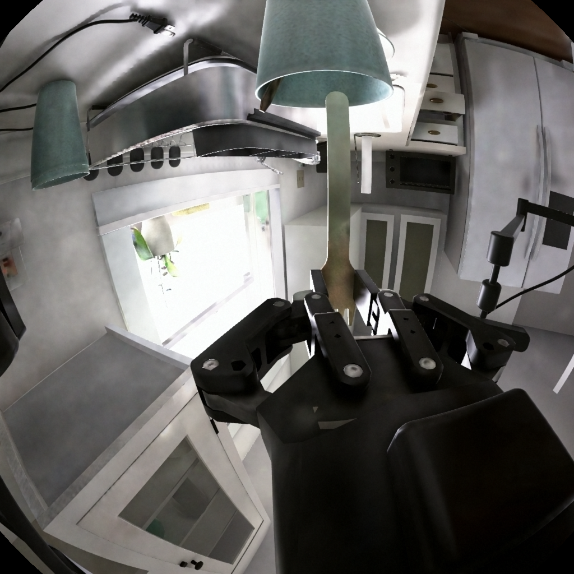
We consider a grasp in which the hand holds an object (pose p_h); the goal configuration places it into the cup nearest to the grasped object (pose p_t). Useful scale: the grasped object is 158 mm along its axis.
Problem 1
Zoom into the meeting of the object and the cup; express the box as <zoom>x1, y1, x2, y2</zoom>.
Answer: <zoom>190, 20, 450, 280</zoom>
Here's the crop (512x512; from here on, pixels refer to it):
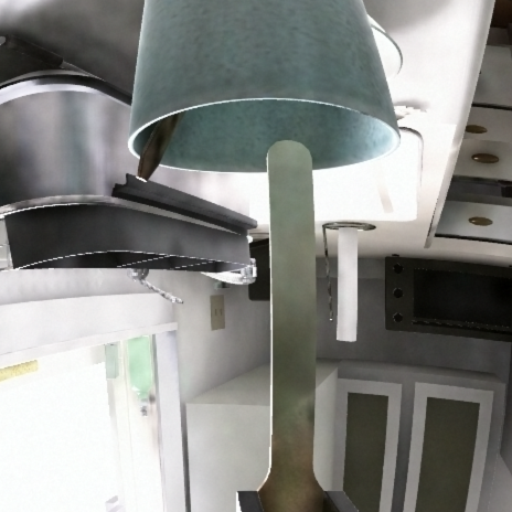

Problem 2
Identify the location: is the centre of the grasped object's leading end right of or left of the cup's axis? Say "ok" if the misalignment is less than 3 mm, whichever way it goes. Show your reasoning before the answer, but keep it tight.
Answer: Leading end at (288, 141), cup at (264, 144)
Gap along the axis ≈ 2.0 mm
Pushed straight in, it lands at (288, 135)
Its miss has a component of 23.9 px right
Scale that way ≈ 3.11 px/mm
Offset = 23.9 / 3.11 = 7.7 mm
Final answer: Right

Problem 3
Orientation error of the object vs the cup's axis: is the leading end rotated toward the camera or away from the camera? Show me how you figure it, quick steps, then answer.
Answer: If it were straight, the object would be seen about 73° from end-on
It's seen about 69° from end-on
Its rear end leans 73 - 69 = 4° toward the camera, so its leading end points away from the camera
Final answer: Away

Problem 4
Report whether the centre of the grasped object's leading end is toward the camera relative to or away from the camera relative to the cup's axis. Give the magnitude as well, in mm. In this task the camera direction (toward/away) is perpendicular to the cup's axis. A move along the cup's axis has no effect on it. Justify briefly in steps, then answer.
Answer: Leading end at (288, 141), cup at (264, 144)
Gap along the axis ≈ 2.0 mm
Pushed straight in, it lands at (288, 135)
Its miss has a component of 7.7 px toward the camera
Scale that way ≈ 0.86 px/mm
Offset = 7.7 / 0.86 = 9.0 mm
Final answer: Toward, 9.0 mm
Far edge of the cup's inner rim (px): (268, 172)
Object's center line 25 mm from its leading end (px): (291, 212)
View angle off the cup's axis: 73°
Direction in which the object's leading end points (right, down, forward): [-0.03, -0.93, -0.37]
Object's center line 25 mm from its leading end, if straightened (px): (292, 213)
